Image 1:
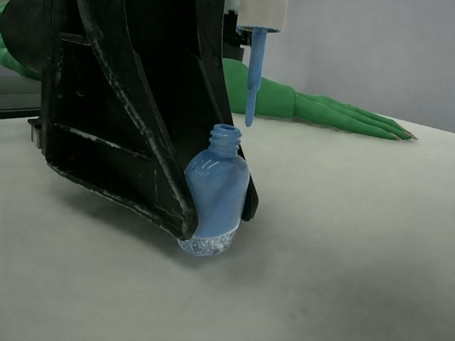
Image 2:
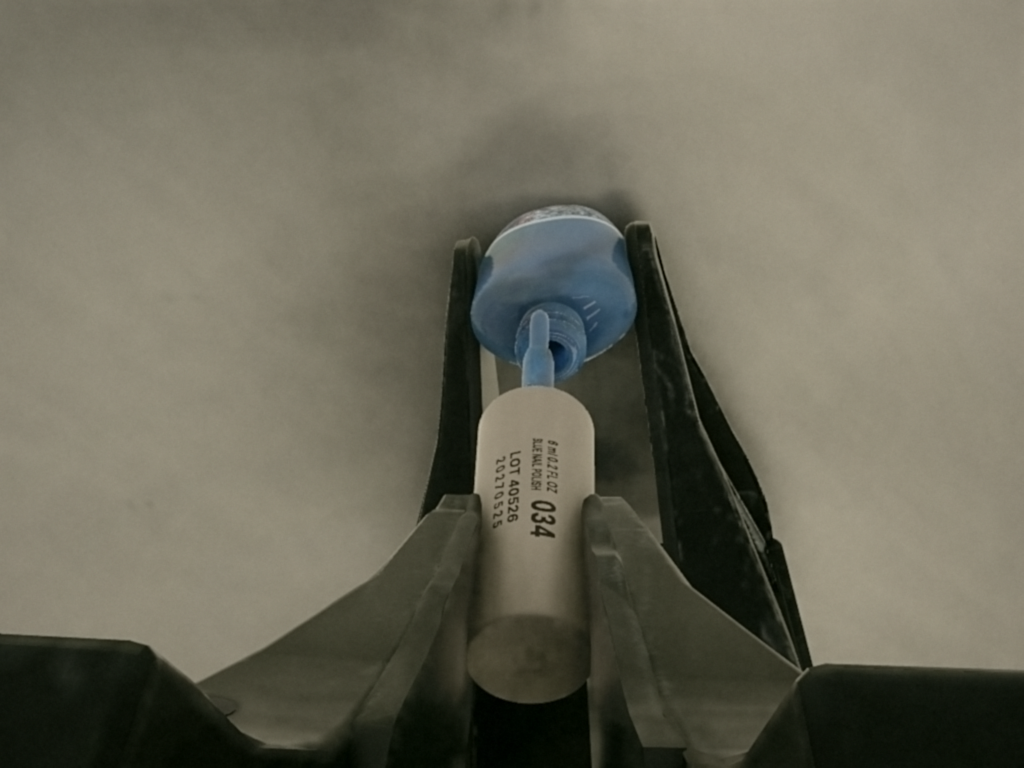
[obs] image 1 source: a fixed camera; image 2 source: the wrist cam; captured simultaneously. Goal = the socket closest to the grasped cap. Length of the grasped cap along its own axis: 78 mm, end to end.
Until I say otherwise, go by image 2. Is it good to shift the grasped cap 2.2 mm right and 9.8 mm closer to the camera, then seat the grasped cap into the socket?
Not yet. That move goes the wrong way. Swing the grasped cap's back end 6° closer to the camera, pivoting on its leading end. Move the grasped cap 2.2 mm right and 9.8 mm farther from the camera. Then guide it straight in.

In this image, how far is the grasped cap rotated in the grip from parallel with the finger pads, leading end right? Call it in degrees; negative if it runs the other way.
0
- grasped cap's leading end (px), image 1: [248, 127]
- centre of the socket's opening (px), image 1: [227, 127]
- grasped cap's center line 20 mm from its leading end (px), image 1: [254, 72]
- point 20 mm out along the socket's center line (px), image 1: [236, 76]
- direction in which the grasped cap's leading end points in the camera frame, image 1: [-0.11, 0.96, 0.28]
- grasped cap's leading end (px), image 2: [539, 313]
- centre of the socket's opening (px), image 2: [549, 357]
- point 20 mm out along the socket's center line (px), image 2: [547, 412]
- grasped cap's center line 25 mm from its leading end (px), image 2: [537, 396]
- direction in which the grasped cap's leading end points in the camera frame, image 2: [0.04, -0.56, 0.83]
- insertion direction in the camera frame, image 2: [0.05, -0.47, 0.88]
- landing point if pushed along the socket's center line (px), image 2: [540, 305]
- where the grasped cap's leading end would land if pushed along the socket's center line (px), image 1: [246, 135]
